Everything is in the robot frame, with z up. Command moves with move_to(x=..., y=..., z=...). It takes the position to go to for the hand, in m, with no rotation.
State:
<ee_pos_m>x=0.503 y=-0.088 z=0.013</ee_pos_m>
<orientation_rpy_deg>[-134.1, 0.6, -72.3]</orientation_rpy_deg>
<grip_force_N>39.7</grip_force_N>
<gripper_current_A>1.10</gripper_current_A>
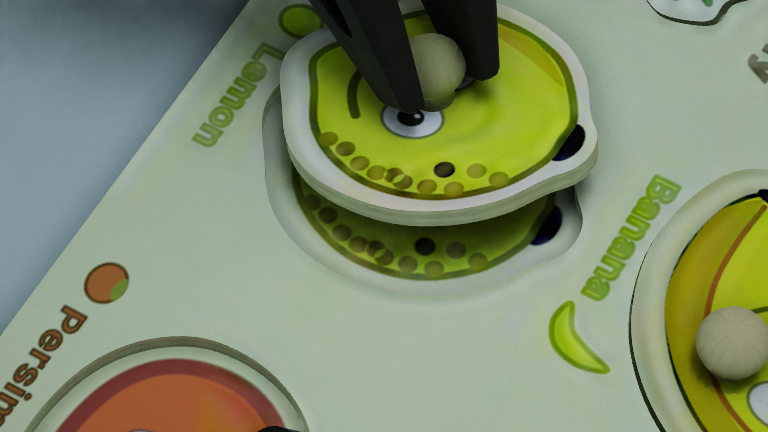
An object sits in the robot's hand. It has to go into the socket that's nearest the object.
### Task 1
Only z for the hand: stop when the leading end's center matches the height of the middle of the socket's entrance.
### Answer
move_to(x=0.503, y=-0.088, z=0.005)

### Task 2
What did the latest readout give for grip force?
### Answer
39.7 N
